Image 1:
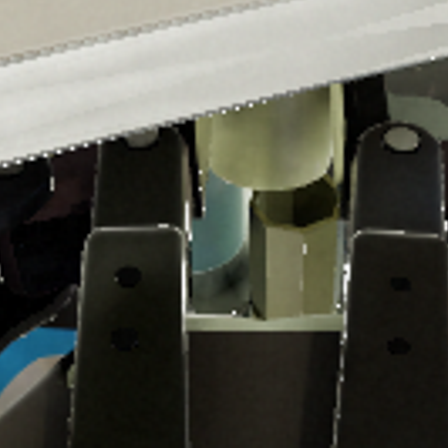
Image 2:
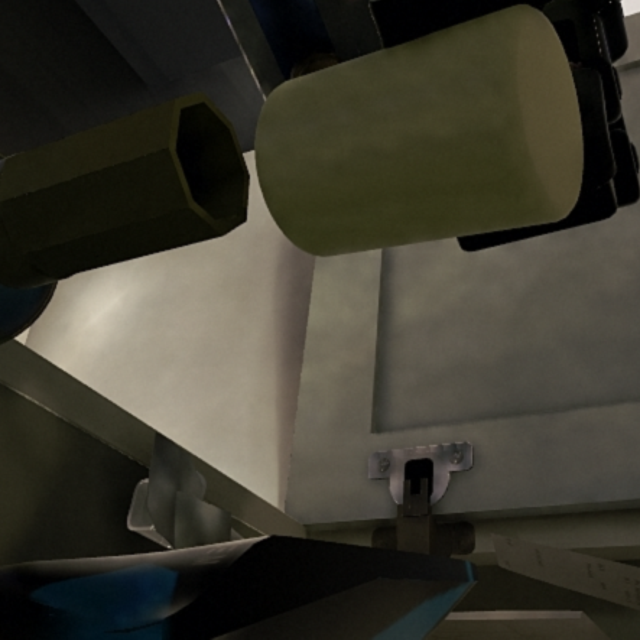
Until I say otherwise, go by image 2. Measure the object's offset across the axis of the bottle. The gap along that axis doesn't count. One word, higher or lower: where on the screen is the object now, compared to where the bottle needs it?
lower

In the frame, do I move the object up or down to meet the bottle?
up

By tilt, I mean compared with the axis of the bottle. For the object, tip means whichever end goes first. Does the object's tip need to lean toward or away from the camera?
It needs to lean toward the camera.

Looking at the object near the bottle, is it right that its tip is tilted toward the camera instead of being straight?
No

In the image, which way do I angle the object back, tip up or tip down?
Tip down

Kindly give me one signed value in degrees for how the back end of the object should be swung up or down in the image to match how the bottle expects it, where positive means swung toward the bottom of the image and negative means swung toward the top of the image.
-3°

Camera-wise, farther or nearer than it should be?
Farther

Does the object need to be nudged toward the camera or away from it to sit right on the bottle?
Toward it
